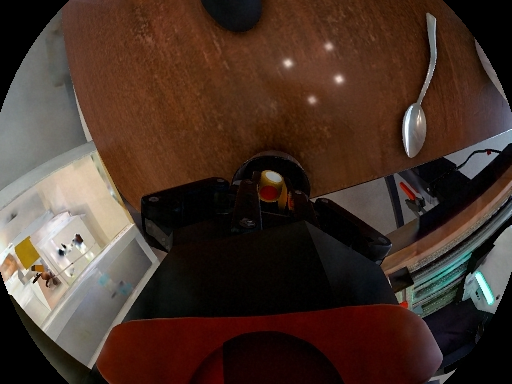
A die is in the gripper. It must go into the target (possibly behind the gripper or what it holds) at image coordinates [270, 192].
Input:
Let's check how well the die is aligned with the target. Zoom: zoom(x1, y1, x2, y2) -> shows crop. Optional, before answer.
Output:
zoom(170, 30, 380, 240)
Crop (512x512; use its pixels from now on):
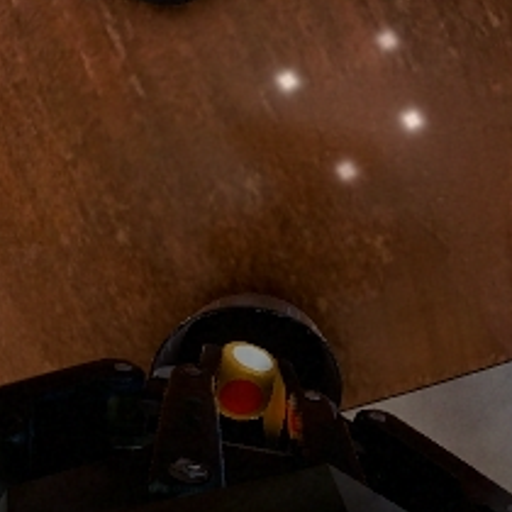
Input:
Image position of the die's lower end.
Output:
(243,365)
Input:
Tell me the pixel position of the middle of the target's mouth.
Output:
(243,395)
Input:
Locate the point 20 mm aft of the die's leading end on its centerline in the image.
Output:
(241,394)
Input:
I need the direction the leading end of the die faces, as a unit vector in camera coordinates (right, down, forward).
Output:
[0.10, -0.56, 0.82]
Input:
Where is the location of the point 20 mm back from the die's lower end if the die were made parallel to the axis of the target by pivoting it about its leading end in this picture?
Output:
(237,389)
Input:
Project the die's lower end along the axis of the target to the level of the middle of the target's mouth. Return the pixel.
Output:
(247,351)
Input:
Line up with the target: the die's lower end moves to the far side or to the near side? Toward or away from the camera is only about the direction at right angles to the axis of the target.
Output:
far side
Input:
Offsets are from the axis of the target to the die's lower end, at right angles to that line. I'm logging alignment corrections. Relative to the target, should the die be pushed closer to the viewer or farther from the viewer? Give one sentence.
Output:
It should be pushed farther from the viewer.
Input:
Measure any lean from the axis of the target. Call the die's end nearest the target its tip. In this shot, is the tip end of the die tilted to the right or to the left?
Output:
It's tilted to the left.
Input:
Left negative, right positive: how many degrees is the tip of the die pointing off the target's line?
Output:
-4.9°
